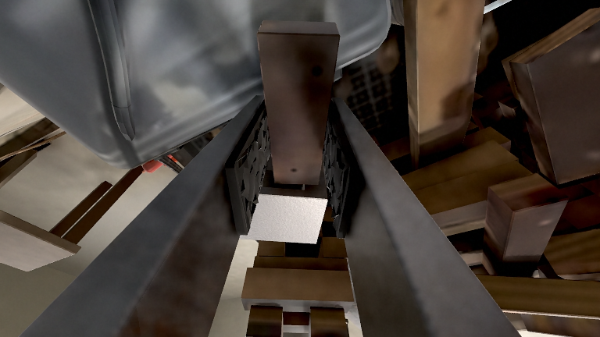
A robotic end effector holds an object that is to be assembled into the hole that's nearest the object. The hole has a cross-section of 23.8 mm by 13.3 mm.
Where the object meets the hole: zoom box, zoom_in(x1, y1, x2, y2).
zoom_in(160, 0, 430, 270)
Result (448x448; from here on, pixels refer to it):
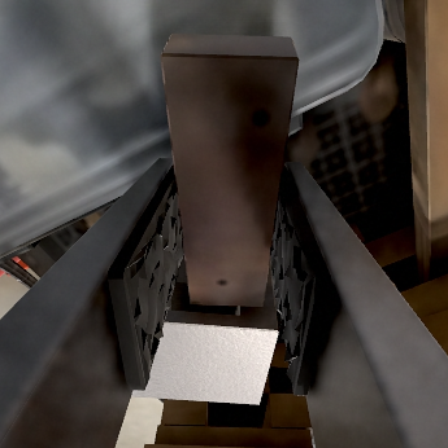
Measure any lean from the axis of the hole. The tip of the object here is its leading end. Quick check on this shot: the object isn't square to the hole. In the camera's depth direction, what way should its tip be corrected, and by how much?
Toward the camera, 9.4°
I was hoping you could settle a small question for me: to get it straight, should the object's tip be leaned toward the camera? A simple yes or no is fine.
Yes
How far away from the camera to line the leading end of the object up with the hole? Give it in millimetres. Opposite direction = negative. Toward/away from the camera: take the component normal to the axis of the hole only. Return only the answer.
-1
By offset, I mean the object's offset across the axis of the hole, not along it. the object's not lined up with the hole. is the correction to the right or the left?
to the left
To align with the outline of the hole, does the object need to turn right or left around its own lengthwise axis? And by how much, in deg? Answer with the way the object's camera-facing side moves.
0.1° right
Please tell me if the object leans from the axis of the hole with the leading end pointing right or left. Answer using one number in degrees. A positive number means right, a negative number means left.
4.0
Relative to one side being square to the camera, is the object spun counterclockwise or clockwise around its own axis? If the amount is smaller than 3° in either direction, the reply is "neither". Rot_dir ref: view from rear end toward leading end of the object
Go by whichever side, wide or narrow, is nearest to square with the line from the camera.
neither
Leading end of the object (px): (227, 291)
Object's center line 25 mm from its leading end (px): (228, 231)
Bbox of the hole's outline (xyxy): [162, 281, 240, 315]
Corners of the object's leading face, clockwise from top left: (193, 276), (262, 278), (263, 307), (190, 305)
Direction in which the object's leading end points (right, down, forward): [-0.02, 0.66, 0.75]
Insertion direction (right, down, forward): [-0.09, 0.77, 0.63]
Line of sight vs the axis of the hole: 47.2°
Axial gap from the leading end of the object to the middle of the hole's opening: 3 mm
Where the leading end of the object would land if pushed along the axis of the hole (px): (226, 298)
